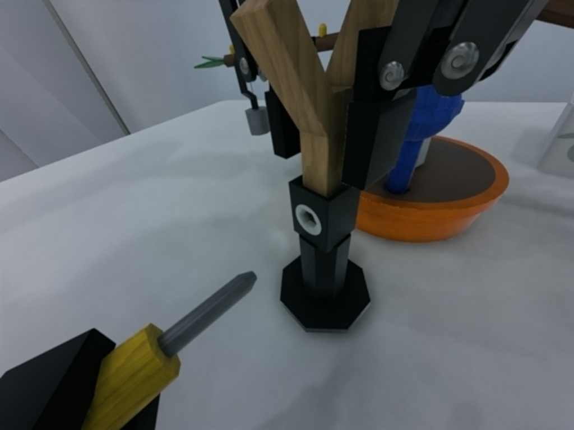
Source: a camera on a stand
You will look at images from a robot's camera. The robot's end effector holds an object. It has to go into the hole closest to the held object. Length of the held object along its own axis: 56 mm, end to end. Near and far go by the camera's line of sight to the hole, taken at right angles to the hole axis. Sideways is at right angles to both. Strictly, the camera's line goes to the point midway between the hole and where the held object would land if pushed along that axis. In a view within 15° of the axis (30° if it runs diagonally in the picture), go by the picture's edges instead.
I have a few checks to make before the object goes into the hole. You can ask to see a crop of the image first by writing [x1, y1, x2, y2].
[110, 140, 390, 420]
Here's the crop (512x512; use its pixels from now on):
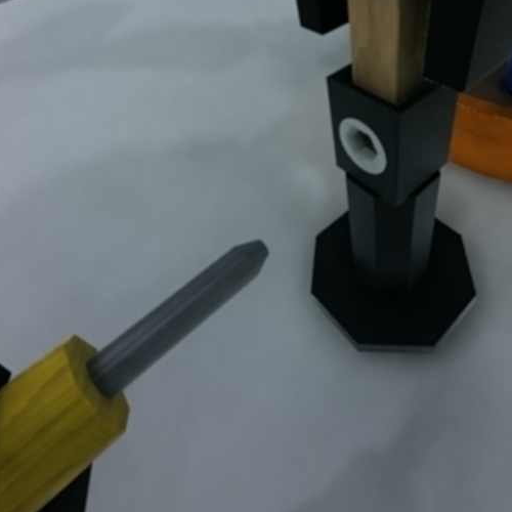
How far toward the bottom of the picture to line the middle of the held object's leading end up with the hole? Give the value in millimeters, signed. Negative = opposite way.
-4.2
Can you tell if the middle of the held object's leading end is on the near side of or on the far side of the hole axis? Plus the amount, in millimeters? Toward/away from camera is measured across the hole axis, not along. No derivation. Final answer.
Near side, 4.6 mm
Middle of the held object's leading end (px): [264, 245]
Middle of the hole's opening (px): [361, 146]
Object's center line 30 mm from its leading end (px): [86, 390]
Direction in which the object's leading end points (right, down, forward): [0.73, -0.52, 0.44]
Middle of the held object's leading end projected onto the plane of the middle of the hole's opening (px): [382, 155]
